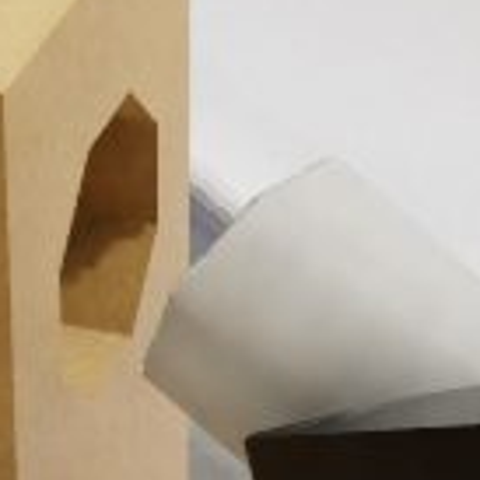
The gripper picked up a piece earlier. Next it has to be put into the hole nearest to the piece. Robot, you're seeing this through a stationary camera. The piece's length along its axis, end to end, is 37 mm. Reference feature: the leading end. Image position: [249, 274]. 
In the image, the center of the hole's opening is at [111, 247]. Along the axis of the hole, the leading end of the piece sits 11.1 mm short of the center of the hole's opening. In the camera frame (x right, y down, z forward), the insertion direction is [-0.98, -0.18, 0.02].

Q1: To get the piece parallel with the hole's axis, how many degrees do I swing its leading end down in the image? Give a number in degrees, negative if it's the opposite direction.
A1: 29
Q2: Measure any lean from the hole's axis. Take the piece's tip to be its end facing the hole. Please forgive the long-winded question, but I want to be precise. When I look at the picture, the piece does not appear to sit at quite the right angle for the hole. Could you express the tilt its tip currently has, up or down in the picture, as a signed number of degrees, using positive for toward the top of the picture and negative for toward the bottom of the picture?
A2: +29°
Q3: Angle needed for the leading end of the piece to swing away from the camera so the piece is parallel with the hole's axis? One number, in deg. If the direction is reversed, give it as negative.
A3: -9
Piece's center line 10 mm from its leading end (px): [343, 354]
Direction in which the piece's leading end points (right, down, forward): [-0.76, -0.63, 0.15]
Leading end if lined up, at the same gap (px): [250, 273]
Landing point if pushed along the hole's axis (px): [109, 248]
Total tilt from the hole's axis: 30°
